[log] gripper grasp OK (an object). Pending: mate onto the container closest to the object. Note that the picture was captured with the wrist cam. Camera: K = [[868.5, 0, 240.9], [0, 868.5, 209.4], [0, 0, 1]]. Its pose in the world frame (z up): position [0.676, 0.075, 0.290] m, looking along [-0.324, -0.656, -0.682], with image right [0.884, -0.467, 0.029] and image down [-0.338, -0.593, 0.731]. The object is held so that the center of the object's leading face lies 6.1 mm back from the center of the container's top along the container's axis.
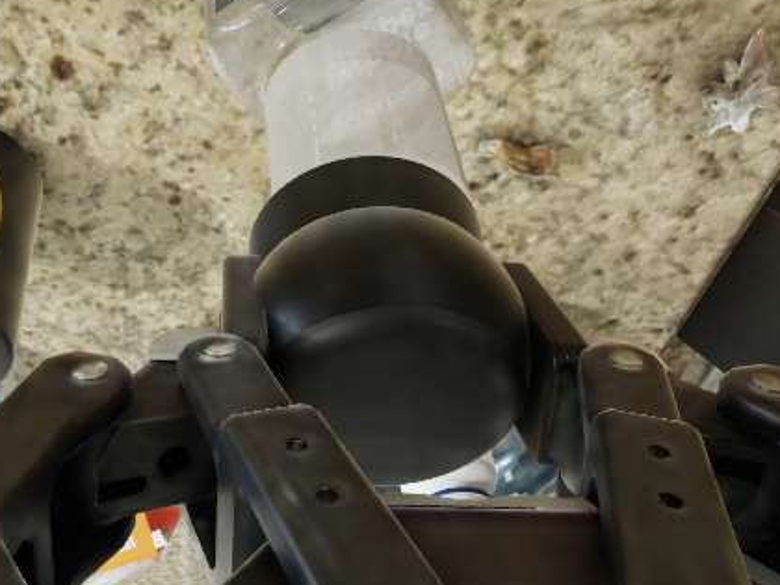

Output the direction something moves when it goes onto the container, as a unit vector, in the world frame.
[0.00, 0.00, -1.00]
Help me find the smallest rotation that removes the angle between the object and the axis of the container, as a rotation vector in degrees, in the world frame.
[9, -2, 0]
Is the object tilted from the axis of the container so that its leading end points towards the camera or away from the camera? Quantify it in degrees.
Away, 8.8°
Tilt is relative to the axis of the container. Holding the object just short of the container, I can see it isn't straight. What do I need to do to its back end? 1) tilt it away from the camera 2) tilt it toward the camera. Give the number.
1
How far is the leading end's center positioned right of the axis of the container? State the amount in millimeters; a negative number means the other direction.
-2.8
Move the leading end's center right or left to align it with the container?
Right
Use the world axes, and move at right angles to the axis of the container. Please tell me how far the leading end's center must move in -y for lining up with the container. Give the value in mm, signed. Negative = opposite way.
0.7
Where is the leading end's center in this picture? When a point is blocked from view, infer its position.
(363, 248)
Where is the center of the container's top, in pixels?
(372, 224)
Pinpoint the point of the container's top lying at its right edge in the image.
(473, 207)
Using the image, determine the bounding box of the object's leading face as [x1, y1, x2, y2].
[248, 154, 479, 328]
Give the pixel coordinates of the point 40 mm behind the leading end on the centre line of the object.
(387, 401)
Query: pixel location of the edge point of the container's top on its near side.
(361, 153)
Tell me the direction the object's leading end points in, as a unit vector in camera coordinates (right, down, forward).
[0.00, -0.62, 0.78]
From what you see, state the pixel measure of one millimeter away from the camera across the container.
3.1
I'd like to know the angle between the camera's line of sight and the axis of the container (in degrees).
48.9°
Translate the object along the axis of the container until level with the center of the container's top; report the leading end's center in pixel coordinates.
(359, 227)
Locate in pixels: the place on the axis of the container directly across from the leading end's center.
(376, 246)
